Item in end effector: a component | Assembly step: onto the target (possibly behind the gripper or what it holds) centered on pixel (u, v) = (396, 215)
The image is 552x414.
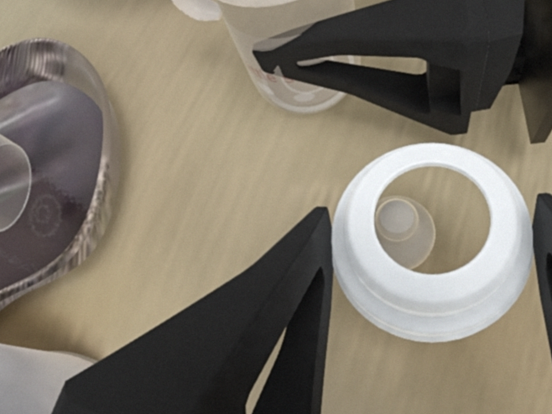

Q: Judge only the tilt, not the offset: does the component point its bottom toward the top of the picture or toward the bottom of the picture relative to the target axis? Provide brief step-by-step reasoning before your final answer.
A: Bottom at (432, 243)
20 mm back along its center line: (432, 221)
If it were straight, that would be at (438, 227)
The difference has a component of 5.8 px toward the top of the picture
At about 4.43 px/mm, that's 5.8 / 4.43 = 1.3 mm
Its rear end leans asin(1.3 / 20) = 4° that way, so its bottom points toward the bottom of the picture
=> Down
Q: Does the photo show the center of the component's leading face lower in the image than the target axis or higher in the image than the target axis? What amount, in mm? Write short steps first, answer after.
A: Bottom at (432, 243), target at (396, 215)
Gap along the axis ≈ 7.7 mm
Pushed straight on, it lands at (430, 248)
Its miss has a component of 30.7 px toward the bottom of the picture
Scale that way ≈ 3.51 px/mm
Offset = 30.7 / 3.51 = 8.7 mm
=> Lower, 8.7 mm
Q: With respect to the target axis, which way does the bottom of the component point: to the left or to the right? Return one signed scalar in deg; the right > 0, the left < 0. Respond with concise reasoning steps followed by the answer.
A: Bottom at (432, 243)
20 mm back along its center line: (432, 221)
If it were straight, that would be at (438, 227)
The difference has a component of 6.2 px to the left
At about 4.61 px/mm, that's 6.2 / 4.61 = 1.3 mm
Its rear end leans asin(1.3 / 20) = 4° that way, so its bottom points to the right
=> 4
